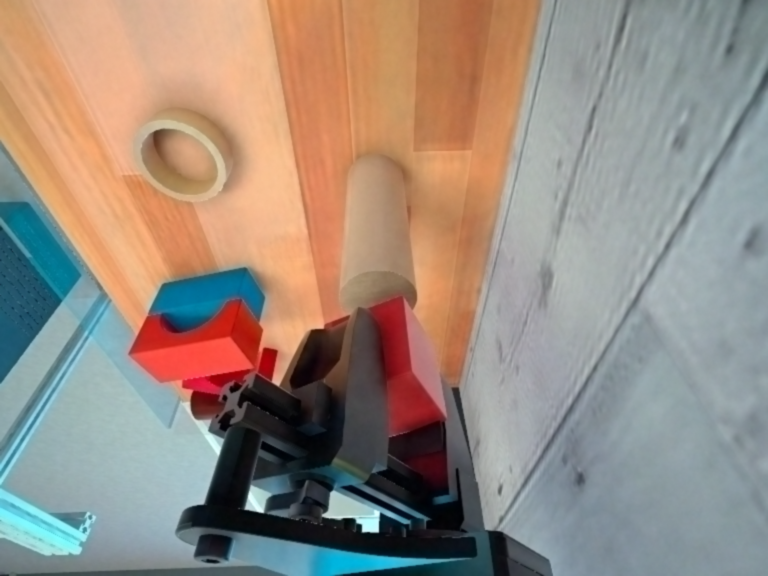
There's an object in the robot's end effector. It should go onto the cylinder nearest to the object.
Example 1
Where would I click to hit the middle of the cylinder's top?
(378, 299)

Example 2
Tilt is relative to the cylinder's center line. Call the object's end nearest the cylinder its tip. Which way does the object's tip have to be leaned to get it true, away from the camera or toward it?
Toward

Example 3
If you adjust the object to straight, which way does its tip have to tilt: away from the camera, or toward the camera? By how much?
Toward the camera, 2 degrees

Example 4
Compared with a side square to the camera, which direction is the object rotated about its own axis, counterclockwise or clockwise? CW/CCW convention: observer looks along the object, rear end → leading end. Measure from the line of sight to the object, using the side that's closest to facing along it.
counterclockwise

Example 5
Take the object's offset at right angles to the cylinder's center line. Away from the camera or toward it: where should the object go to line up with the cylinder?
Toward it

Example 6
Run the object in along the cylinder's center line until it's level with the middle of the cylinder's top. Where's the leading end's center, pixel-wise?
(380, 305)

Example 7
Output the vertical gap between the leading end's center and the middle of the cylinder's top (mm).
14

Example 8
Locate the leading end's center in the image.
(381, 334)

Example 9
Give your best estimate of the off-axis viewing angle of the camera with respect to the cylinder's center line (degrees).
46

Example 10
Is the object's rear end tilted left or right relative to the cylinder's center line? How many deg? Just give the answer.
1° right

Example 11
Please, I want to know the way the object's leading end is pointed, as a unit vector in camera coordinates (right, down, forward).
[-0.04, -0.67, 0.74]

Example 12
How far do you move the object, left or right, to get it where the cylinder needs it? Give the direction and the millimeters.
1 mm left
